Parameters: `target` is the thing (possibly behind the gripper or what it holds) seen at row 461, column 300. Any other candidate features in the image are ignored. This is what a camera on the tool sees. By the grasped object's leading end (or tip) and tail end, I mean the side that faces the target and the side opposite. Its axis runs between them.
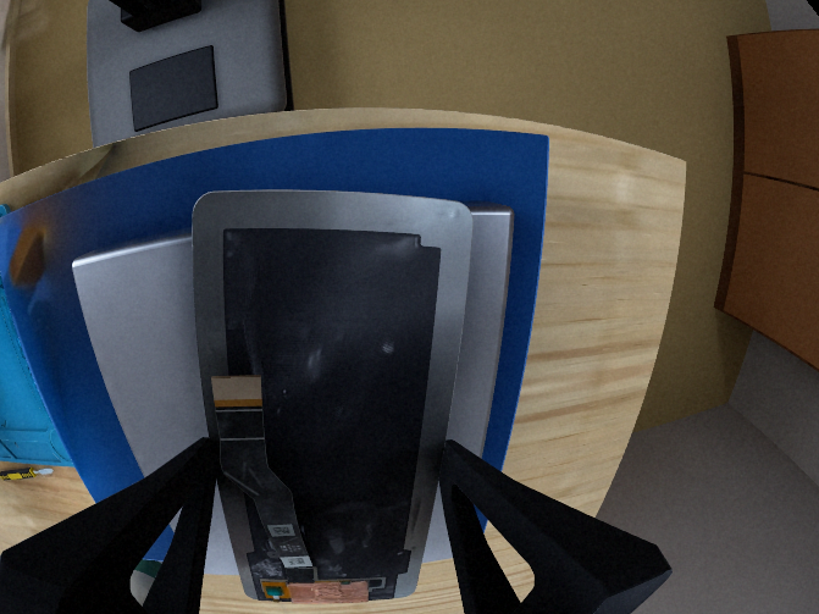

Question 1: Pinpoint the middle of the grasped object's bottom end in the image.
(328, 459)
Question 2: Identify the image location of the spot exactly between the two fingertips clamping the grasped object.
(328, 456)
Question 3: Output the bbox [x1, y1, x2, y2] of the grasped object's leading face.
[195, 192, 474, 597]
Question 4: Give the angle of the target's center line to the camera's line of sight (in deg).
43°
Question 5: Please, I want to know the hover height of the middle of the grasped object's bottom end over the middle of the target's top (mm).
24 mm
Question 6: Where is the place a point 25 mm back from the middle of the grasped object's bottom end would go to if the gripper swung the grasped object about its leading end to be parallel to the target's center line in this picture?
(329, 521)
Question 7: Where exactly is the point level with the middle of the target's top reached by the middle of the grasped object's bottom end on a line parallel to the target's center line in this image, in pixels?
(328, 415)
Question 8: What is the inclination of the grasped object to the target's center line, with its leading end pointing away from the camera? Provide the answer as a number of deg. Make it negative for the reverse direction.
7
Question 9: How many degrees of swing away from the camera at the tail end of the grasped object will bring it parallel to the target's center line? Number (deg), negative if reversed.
7
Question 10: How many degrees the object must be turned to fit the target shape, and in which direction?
5° counterclockwise
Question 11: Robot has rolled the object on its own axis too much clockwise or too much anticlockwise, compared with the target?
clockwise
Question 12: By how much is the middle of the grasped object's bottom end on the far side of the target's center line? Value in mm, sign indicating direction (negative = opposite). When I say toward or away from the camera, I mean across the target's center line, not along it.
-24
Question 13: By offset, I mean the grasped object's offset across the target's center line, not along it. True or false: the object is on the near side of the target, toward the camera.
True
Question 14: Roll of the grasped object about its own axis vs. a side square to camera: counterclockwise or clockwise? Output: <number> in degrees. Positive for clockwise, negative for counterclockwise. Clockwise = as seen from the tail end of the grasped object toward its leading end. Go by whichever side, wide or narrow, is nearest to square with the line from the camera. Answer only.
1
